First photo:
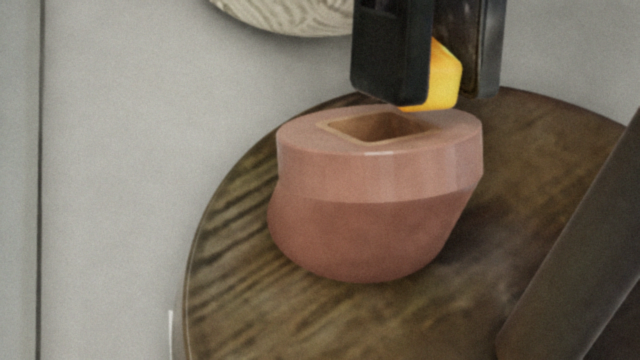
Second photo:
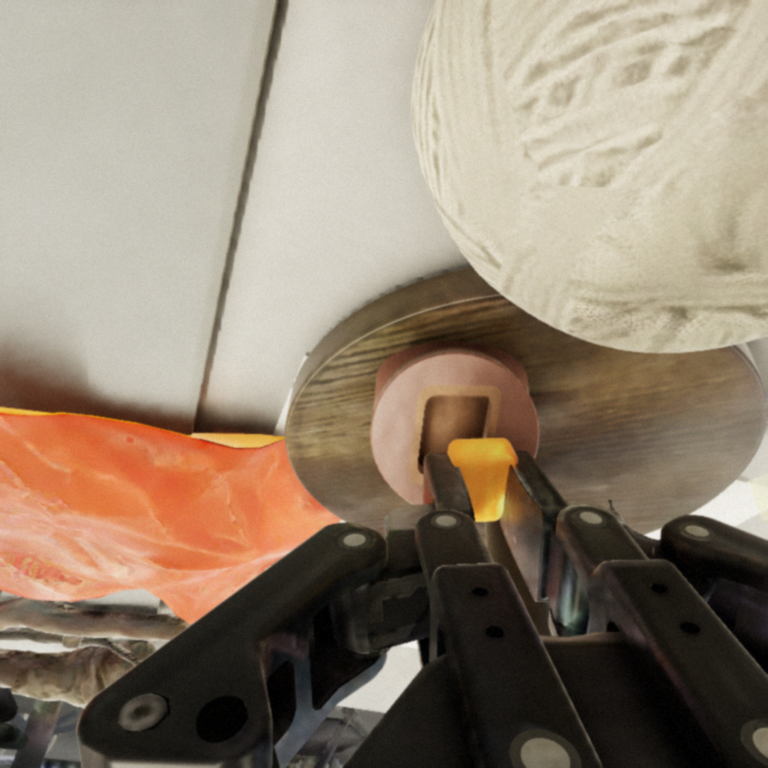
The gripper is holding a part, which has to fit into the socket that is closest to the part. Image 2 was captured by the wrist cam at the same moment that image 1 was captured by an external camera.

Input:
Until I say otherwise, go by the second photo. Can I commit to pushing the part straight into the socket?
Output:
No. Tilt the part's tail end 18 degrees closer to the camera, pivoting on its leading end. Move the part 3 mm left and 7 mm closer to the camera. Then guide it straight in.

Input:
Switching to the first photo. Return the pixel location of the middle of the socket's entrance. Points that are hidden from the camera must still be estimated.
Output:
(378, 126)

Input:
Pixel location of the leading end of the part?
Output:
(409, 93)

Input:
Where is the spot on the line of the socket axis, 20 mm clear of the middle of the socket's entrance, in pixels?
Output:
(374, 41)

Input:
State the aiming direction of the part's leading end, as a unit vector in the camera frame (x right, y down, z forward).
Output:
[-0.18, 0.87, 0.46]

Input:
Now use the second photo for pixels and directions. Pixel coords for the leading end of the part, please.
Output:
(473, 467)

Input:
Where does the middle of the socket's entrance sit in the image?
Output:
(454, 436)

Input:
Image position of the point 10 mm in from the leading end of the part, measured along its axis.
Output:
(479, 490)

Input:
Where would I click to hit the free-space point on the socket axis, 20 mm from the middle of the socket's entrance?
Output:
(459, 457)

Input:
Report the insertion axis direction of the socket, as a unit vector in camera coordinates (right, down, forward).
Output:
[0.05, -0.19, 0.98]

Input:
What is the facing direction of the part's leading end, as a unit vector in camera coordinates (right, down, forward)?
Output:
[-0.04, -0.48, 0.88]

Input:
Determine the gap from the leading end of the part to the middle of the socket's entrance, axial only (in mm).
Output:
8 mm

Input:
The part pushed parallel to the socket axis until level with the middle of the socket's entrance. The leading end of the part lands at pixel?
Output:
(470, 457)

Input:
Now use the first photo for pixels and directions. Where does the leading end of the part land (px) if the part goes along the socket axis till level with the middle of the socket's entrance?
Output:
(410, 128)

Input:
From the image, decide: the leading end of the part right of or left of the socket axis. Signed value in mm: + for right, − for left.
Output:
+7

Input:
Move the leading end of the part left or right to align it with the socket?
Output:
Left
